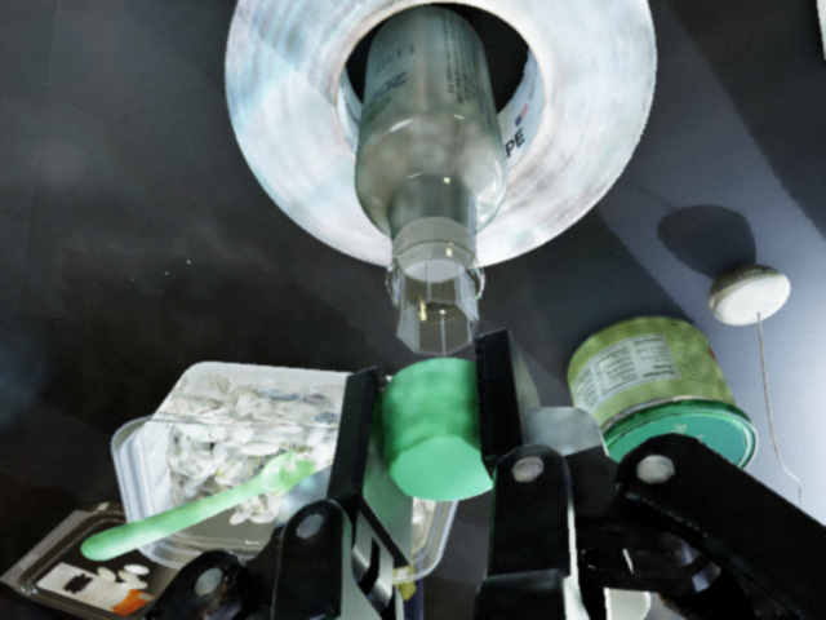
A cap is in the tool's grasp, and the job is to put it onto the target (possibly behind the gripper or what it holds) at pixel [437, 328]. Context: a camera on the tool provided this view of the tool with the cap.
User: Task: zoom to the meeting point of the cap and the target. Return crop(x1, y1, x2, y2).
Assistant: crop(290, 240, 580, 530)
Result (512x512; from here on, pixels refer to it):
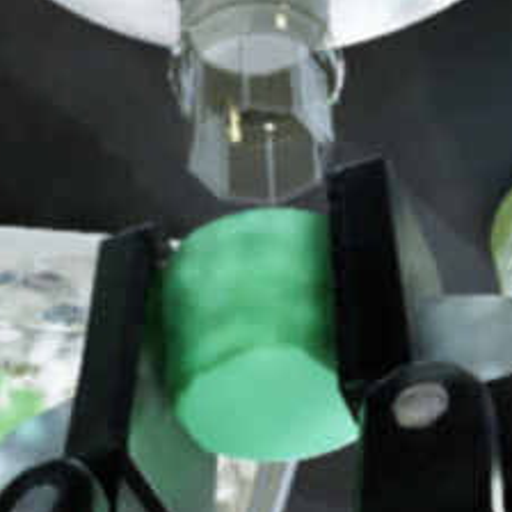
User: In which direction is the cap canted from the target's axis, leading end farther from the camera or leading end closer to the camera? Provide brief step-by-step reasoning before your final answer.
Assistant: If it were straight, the cap would be seen about 49° from end-on
It's seen about 52° from end-on
Its rear end leans 52 - 49 = 3° farther from the camera, so its leading end points closer to the camera
Answer: Closer
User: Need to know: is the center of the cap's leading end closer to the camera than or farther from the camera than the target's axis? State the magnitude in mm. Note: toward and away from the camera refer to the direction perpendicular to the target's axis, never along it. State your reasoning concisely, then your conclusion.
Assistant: Leading end at (266, 275), target at (259, 156)
Gap along the axis ≈ 24.9 mm
Pushed straight on, it lands at (260, 136)
Its miss has a component of 19.0 px closer to the camera
Scale that way ≈ 5.33 px/mm
Offset = 19.0 / 5.33 = 3.6 mm
Answer: 3.6 mm closer
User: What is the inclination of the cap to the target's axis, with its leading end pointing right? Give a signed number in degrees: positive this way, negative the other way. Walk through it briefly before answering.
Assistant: Leading end at (266, 275)
10 mm back along its center line: (273, 343)
If it were straight, that would be at (269, 341)
The difference has a component of 4.3 px right
At about 8.66 px/mm, that's 4.3 / 8.66 = 0.5 mm
Its rear end leans asin(0.5 / 10) = 3° that way, so its leading end points left
Answer: -3
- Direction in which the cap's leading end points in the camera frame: [-0.05, -0.70, 0.71]
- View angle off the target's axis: 43 degrees
